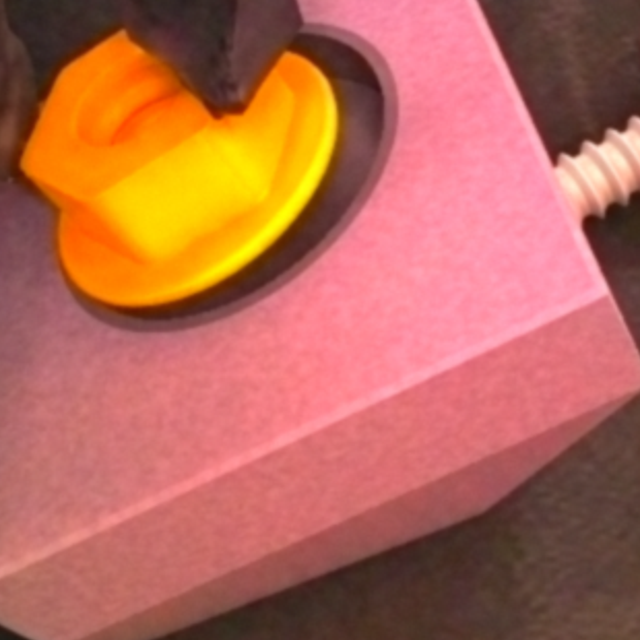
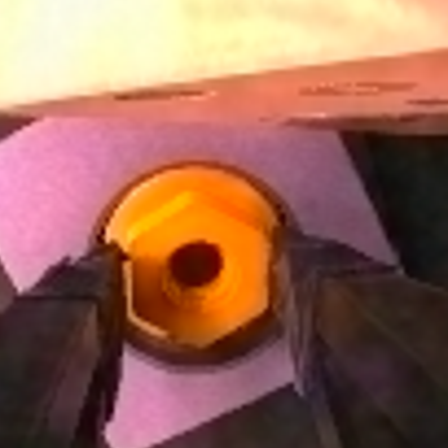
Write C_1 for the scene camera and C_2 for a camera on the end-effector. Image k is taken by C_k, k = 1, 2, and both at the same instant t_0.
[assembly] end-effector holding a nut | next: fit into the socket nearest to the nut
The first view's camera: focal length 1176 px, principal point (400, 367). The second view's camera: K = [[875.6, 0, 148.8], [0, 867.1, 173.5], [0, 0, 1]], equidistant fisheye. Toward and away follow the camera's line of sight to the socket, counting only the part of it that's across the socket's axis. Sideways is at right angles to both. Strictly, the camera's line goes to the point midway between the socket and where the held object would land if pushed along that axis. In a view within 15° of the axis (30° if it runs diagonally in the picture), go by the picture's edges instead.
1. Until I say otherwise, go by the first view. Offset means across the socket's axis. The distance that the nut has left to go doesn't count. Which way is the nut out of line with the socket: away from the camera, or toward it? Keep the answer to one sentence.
It is out of line toward the camera.
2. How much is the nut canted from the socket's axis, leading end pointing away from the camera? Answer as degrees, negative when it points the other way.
-2
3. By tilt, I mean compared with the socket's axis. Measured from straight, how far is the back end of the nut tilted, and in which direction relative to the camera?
2°, away from the camera
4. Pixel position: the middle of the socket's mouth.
(220, 167)
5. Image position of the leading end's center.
(199, 178)
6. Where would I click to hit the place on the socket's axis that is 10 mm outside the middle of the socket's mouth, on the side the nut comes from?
(170, 106)
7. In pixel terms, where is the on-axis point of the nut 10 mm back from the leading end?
(144, 114)
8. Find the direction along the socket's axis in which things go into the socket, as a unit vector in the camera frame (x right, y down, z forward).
[0.41, 0.51, 0.76]
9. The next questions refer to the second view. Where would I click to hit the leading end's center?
(194, 255)
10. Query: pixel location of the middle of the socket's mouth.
(197, 271)
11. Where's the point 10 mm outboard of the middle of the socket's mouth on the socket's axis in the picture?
(199, 287)
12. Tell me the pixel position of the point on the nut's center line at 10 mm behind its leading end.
(198, 271)
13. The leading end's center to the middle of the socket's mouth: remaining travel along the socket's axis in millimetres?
3.2 mm
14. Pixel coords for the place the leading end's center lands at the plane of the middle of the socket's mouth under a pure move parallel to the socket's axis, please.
(193, 251)
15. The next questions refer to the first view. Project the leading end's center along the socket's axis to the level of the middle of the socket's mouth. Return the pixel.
(214, 196)
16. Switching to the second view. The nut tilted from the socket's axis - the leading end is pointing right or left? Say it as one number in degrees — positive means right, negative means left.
-1
